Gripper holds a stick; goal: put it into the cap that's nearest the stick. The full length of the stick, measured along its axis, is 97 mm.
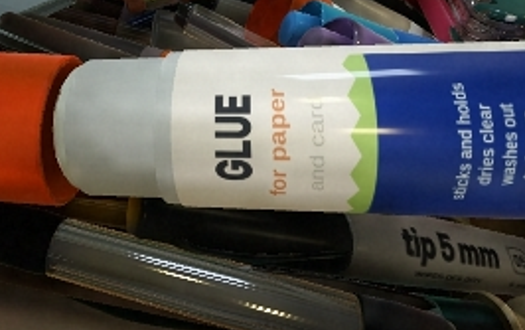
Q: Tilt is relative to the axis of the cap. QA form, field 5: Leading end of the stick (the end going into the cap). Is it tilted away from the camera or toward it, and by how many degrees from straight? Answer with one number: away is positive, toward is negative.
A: 7.2°
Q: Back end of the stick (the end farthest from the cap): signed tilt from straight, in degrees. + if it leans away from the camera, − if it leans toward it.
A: -7.2°
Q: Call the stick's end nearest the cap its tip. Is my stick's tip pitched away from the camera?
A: Yes.
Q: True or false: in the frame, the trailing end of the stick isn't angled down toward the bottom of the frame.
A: True
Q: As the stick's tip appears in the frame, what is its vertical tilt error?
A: Tip tilted down
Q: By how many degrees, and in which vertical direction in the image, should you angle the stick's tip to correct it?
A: 3.0° up
